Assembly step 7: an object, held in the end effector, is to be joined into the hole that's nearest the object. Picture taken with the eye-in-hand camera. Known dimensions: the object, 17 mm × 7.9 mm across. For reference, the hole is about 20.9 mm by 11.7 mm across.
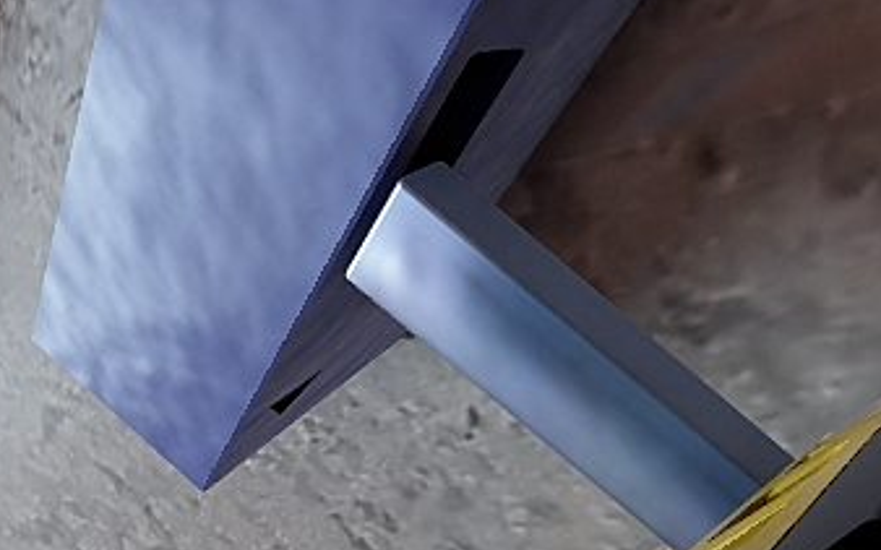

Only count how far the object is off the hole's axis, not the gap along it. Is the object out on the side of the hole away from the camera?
Yes

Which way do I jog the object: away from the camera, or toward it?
toward

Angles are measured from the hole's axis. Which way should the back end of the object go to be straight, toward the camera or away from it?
Toward the camera, by 2.0°.

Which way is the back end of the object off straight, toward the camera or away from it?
Away from the camera, by 2.0°.

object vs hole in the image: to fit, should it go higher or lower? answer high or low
high
